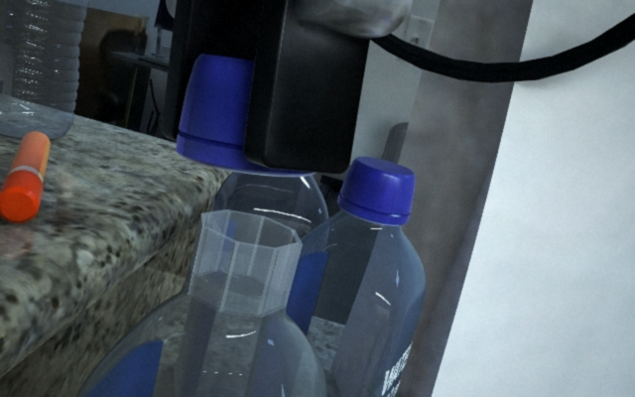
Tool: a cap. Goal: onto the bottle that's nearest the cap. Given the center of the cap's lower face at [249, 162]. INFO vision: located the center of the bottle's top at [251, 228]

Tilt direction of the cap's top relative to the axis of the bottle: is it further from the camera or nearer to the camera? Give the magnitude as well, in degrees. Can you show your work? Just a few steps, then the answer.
If it were straight, the cap would be seen about 78° from end-on
It's seen about 81° from end-on
Its top leans 81 - 78 = 3° further from the camera, so its lower end points nearer to the camera
Answer: 3 deg further

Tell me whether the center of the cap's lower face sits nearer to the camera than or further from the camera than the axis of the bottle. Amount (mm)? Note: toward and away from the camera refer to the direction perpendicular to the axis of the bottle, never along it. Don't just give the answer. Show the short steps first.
Lower end at [249, 162], bottle at [251, 228]
Gap along the axis ≈ 17.7 mm
Pushed straight on, it lands at [231, 237]
Its miss has a component of 13.6 px nearer to the camera
Scale that way ≈ 1.37 px/mm
Offset = 13.6 / 1.37 = 9.9 mm
Answer: 9.9 mm nearer

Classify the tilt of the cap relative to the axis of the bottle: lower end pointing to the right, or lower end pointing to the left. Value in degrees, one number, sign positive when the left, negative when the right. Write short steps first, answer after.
Lower end at [249, 162]
10 mm back along its center line: [254, 117]
If it were straight, that would be at [259, 118]
The difference has a component of 5.0 px to the left
At about 4.69 px/mm, that's 5.0 / 4.69 = 1.1 mm
Its top leans asin(1.1 / 10) = 6° that way, so its lower end points to the right
Answer: -6

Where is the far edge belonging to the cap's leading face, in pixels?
[252, 153]

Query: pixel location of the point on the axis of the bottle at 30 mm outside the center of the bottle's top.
[280, 107]

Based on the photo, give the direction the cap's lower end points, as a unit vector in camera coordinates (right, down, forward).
[-0.15, 0.97, 0.19]

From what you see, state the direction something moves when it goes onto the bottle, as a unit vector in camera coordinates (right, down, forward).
[-0.25, 0.94, 0.24]
